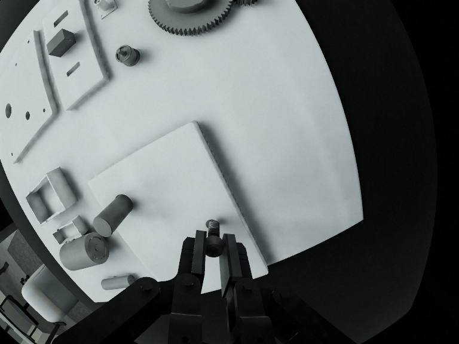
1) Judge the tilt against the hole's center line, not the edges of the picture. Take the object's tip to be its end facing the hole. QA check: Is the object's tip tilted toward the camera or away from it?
The tip is tilted 5° toward the camera.
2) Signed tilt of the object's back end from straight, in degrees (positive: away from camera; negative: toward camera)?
+5°
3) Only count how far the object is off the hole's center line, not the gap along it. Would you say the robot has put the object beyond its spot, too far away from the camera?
No
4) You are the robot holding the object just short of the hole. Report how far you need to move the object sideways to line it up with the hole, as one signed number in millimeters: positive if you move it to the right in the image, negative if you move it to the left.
-1.9 mm
